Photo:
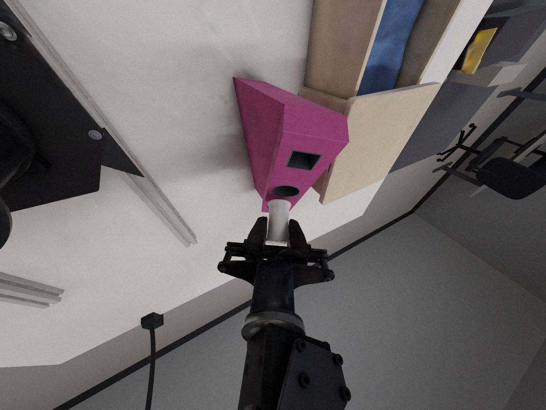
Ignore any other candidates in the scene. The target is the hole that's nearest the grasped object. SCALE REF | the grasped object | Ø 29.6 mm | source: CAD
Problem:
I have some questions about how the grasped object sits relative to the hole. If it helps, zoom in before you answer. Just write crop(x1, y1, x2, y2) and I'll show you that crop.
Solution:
crop(250, 170, 350, 270)
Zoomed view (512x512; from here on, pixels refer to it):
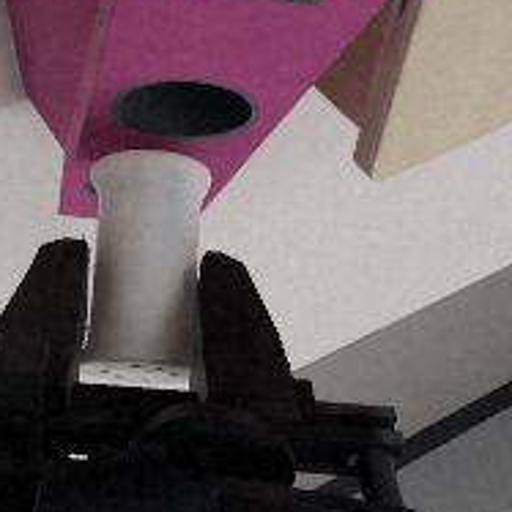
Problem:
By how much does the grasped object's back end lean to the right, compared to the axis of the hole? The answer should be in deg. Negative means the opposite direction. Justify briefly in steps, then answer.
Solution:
Leading end at (151, 173)
30 mm back along its center line: (144, 290)
If it were straight, that would be at (142, 292)
The difference has a component of 1.5 px to the right
At about 4.26 px/mm, that's 1.5 / 4.26 = 0.4 mm
Its back end leans asin(0.4 / 30) = 1° that way, so its leading end points to the left
Final answer: 1
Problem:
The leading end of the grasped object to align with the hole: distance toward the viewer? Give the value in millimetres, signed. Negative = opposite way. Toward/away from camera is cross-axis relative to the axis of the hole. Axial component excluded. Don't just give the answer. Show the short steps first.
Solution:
Leading end at (151, 173), hole at (185, 110)
Gap along the axis ≈ 9.3 mm
Pushed straight in, it lands at (153, 138)
Its miss has a component of 29.7 px away from the viewer
Scale that way ≈ 1.62 px/mm
Offset = 29.7 / 1.62 = 18.3 mm
Final answer: 18.3
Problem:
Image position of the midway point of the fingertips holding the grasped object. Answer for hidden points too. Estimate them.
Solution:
(143, 283)
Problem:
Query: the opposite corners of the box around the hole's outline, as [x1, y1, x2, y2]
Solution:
[119, 81, 252, 136]
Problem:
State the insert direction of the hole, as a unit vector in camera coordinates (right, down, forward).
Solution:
[0.08, -0.94, 0.33]
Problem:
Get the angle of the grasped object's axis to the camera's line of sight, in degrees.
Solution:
67°
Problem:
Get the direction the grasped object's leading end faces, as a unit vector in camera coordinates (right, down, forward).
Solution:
[0.07, -0.92, 0.38]
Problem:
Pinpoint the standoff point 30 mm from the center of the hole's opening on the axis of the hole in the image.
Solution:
(178, 236)
